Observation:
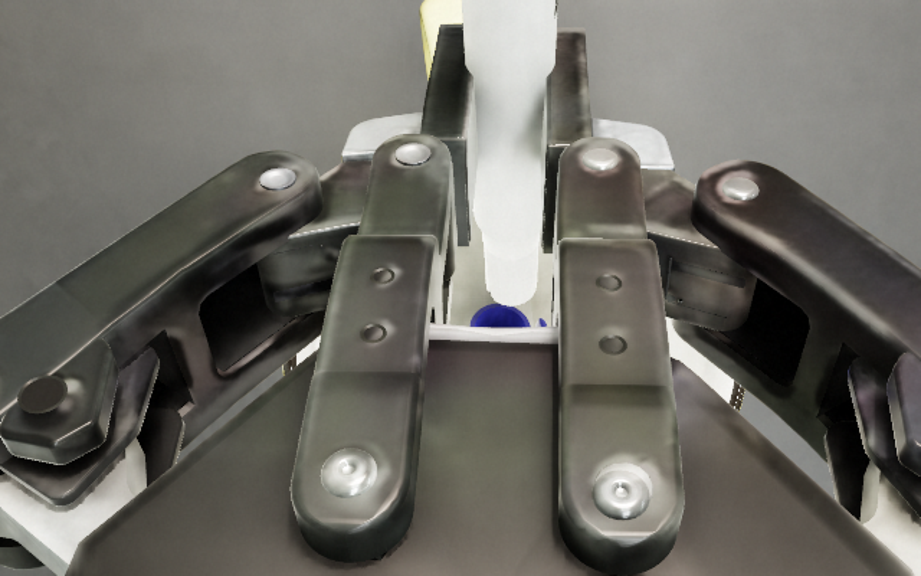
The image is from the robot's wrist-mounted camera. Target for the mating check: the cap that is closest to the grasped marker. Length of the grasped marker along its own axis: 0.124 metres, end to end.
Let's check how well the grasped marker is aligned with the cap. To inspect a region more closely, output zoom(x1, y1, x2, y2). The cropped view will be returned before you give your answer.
zoom(380, 130, 630, 380)
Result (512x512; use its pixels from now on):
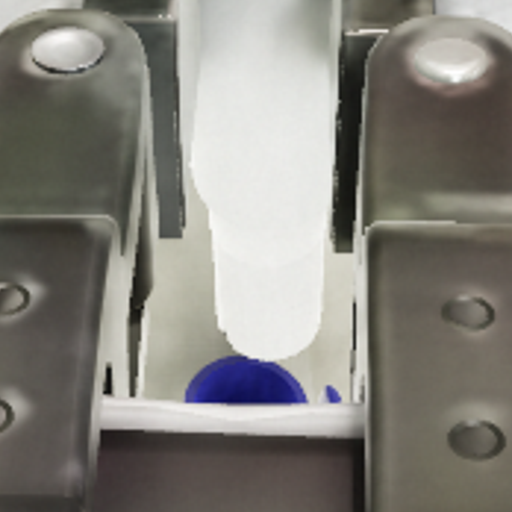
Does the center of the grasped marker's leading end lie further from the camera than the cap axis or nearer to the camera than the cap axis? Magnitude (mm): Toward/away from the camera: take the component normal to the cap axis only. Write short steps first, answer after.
Leading end at (268, 315), cap at (246, 409)
Gap along the axis ≈ 19.7 mm
Pushed straight in, it lands at (247, 396)
Its miss has a component of 13.2 px further from the camera
Scale that way ≈ 7.11 px/mm
Offset = 13.2 / 7.11 = 1.9 mm
So: 1.9 mm further
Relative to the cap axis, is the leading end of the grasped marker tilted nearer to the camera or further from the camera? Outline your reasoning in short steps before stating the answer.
Leading end at (268, 315)
50 mm back along its center line: (266, 43)
If it were straight, that would be at (341, 39)
The difference has a component of 19.5 px nearer to the camera
At about 8.44 px/mm, that's 19.5 / 8.44 = 2.3 mm
Its tail end leans asin(2.3 / 50) = 3° that way, so its leading end points further from the camera
So: Further
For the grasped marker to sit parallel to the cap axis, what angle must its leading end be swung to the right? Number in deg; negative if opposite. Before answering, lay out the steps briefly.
Leading end at (268, 315)
50 mm back along its center line: (266, 43)
If it were straight, that would be at (341, 39)
The difference has a component of 71.1 px to the left
At about 10.86 px/mm, that's 71.1 / 10.86 = 6.5 mm
Its tail end leans asin(6.5 / 50) = 7° that way, so its leading end points to the right
So: -7
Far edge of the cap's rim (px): (258, 364)
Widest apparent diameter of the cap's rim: 108 px
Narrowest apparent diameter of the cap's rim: 94 px
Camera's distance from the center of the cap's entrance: 23.7 cm
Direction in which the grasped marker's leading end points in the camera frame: [0.05, 0.50, 0.87]
